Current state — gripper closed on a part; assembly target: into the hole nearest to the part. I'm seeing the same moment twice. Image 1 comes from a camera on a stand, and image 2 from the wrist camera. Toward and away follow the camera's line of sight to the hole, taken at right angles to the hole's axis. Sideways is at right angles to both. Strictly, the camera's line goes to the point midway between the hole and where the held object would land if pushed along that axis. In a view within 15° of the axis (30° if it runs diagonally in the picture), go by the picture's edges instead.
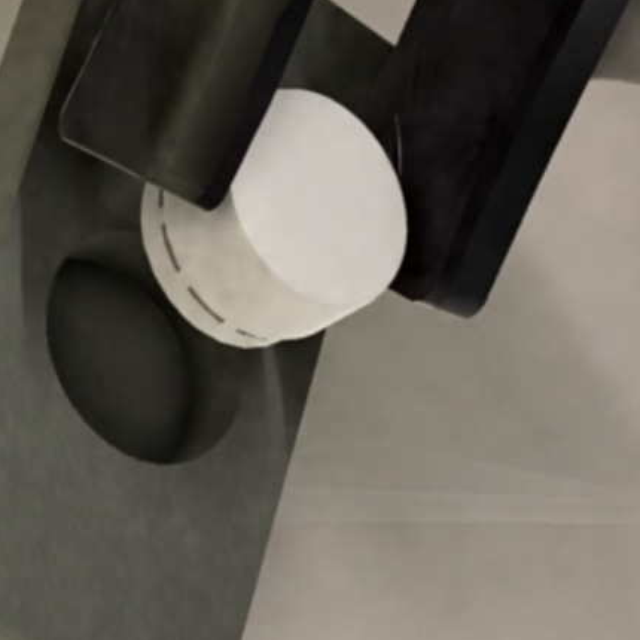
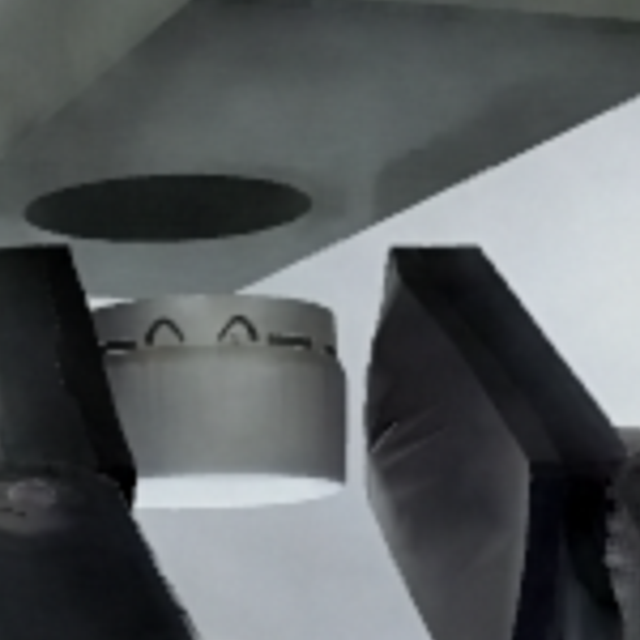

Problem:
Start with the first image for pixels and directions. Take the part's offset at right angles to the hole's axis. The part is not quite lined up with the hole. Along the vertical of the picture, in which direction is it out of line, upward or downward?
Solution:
Upward

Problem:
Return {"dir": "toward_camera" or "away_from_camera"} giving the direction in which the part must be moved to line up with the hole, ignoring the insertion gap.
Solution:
{"dir": "toward_camera"}

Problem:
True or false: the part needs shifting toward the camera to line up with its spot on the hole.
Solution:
True

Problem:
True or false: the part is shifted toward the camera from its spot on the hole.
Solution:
False
